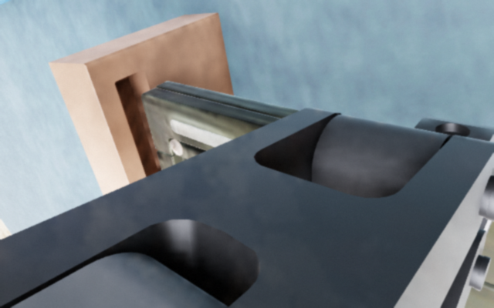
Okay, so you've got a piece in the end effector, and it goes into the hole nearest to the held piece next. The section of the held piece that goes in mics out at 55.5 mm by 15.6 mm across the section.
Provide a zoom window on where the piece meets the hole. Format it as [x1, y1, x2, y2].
[40, 20, 300, 280]
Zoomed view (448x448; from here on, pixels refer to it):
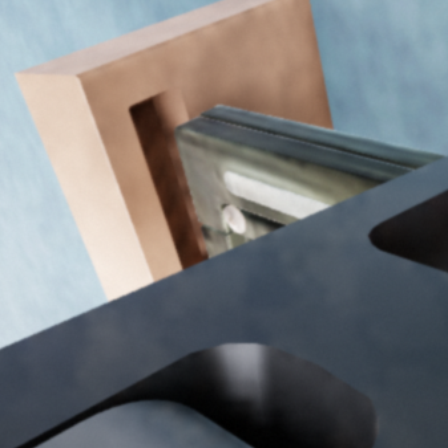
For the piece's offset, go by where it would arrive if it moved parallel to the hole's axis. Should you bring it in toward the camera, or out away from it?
In toward the camera
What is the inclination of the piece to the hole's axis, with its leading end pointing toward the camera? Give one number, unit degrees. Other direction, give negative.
-4
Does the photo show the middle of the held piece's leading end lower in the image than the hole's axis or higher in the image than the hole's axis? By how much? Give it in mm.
Lower, 1.6 mm
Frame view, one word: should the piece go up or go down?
up
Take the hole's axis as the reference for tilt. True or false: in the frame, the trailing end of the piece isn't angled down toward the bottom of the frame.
False
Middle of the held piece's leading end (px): [220, 210]
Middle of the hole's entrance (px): [186, 198]
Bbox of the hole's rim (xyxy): [127, 84, 233, 302]
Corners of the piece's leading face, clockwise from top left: [169, 125], [219, 102], [262, 279], [222, 307]
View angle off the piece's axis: 42°
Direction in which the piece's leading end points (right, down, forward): [-0.76, -0.26, 0.60]
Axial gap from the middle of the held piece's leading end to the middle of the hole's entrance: 5.3 mm
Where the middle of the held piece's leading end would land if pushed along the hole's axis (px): [207, 208]
